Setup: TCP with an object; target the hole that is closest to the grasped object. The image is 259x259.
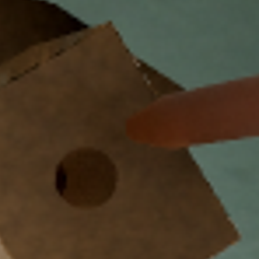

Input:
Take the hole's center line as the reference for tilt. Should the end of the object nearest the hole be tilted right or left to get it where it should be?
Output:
right
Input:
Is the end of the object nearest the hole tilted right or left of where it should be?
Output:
left
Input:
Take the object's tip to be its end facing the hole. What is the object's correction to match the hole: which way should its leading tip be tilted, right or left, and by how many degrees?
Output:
Right, 4 degrees
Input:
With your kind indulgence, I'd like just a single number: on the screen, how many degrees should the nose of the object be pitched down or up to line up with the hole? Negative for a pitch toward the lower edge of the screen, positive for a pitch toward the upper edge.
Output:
+2°
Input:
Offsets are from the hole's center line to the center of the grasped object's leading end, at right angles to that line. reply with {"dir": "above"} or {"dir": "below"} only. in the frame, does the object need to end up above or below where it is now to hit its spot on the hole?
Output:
{"dir": "below"}
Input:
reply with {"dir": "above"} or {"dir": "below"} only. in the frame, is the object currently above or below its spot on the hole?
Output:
{"dir": "above"}
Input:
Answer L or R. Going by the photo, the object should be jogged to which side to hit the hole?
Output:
L
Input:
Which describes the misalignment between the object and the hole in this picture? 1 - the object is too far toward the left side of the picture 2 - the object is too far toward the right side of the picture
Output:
2
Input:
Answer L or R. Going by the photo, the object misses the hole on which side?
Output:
R
